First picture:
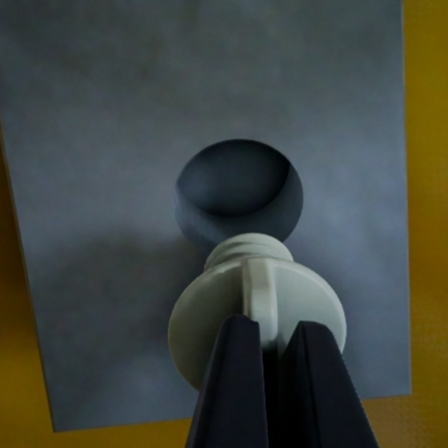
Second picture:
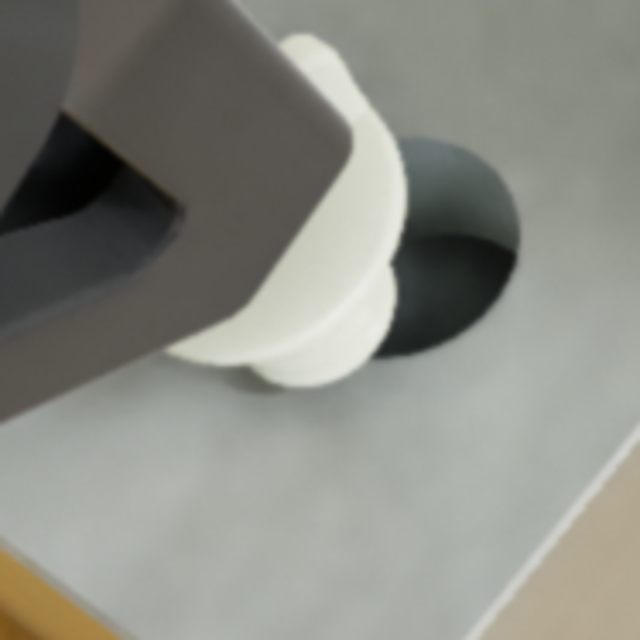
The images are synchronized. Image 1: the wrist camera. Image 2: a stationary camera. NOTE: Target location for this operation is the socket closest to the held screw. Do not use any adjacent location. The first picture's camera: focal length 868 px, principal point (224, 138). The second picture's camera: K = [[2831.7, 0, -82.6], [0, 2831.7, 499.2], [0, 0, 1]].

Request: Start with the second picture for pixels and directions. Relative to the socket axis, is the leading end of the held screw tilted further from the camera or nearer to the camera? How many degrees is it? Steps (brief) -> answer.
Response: If it were straight, the held screw would be seen about 31° from end-on
It's seen about 30° from end-on
Its rear end leans 31 - 30 = 1° nearer to the camera, so its leading end points further from the camera
Final answer: Further, 1°

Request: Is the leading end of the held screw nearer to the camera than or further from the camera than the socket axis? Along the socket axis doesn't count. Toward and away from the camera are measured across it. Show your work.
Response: The second picture: leading end at (317, 313), socket at (394, 246)
The first picture: leading end at (249, 266), socket at (238, 201)
Let g be the gap along the axis, d the offset away from the second picture's camera, and s the offset to the right in the second picture
s ≈ -6.6 mm
In the second picture it looks -2.0 mm out along the axis: 0.52 g + 0.86 d + 0.03 s = -2.0
In the first picture it looks 8.6 mm out along the axis: 0.39 g - 0.5 d - 0.77 s = 8.6
Solving: g = 3.6 mm, d = -4.3 mm
Final answer: Nearer
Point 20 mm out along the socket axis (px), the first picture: (250, 272)
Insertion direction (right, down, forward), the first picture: [-0.05, -0.32, 0.95]
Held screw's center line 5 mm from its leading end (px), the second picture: (295, 283)
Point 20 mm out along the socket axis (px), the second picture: (327, 95)
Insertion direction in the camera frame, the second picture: [0.35, 0.40, 0.85]
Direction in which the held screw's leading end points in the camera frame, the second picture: [0.41, 0.35, 0.84]
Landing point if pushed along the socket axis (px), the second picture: (329, 336)
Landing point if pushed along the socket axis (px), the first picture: (247, 254)

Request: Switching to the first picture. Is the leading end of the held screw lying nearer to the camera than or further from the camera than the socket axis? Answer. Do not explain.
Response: Further

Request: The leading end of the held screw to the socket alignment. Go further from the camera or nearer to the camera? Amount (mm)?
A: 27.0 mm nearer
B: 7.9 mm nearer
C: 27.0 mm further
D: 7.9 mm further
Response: B
